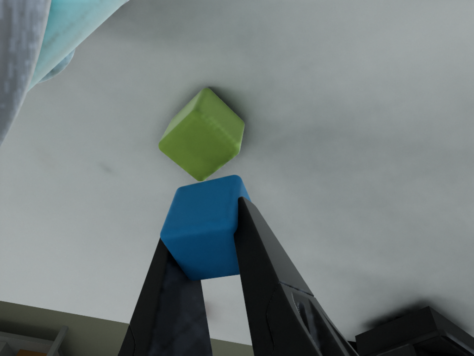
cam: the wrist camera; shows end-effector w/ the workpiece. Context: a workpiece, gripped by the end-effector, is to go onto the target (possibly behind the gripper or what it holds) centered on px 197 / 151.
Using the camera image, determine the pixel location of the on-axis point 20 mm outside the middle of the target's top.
[186, 180]
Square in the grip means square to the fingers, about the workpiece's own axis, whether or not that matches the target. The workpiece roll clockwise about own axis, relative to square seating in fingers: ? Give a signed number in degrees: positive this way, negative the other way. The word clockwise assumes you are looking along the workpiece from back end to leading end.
+12
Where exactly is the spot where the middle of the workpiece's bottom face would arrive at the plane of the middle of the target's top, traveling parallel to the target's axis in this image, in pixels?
[225, 175]
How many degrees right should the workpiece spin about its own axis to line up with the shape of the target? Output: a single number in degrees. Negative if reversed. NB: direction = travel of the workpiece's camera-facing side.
-25
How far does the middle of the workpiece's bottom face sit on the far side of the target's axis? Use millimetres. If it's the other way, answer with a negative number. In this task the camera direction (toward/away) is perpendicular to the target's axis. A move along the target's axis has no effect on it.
+7.8
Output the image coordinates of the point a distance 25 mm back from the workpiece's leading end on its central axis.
[208, 253]
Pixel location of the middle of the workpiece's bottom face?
[219, 203]
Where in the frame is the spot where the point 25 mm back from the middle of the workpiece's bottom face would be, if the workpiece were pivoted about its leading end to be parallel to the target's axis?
[207, 253]
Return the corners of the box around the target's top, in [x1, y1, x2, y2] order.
[155, 112, 240, 184]
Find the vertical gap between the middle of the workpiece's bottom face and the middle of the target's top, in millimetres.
18.3 mm
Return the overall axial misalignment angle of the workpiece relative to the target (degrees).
1°
